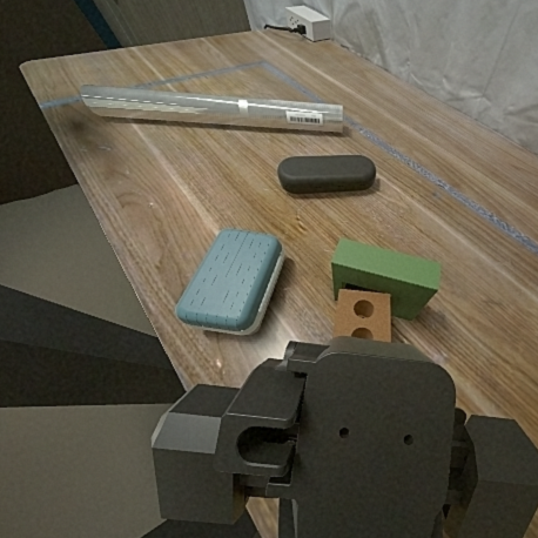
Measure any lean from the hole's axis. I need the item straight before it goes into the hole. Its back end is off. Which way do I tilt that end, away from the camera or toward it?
Away from the camera.
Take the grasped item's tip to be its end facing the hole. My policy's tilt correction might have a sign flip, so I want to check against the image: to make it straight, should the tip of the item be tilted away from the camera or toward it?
The tip should be tilted toward the camera.
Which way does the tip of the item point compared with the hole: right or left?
Left
